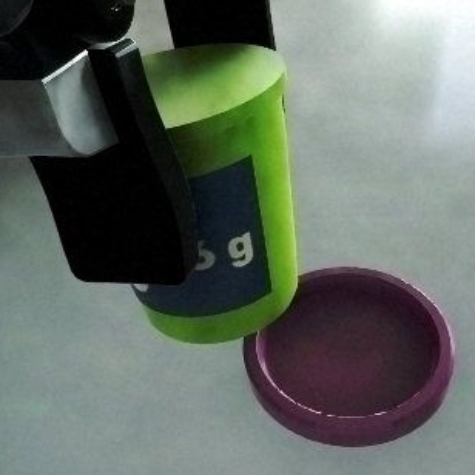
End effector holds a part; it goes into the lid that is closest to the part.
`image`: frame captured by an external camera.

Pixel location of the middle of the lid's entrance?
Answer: [347, 338]
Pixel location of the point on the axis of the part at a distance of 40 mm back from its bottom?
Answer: [176, 120]
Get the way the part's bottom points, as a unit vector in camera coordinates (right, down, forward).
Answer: [0.16, 0.76, 0.64]
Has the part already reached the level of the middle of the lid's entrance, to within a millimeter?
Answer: No
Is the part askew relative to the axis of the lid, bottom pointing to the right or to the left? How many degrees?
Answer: Right, 4°
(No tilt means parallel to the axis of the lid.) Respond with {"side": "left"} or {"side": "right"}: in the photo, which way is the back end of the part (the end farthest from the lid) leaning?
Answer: {"side": "left"}
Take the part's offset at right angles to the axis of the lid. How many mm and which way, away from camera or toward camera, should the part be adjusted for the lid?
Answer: 9.4 mm toward the camera.
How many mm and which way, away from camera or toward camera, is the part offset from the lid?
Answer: 9.4 mm away from the camera.
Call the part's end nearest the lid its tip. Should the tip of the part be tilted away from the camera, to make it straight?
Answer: Yes
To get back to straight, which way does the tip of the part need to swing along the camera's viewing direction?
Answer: Away from the camera
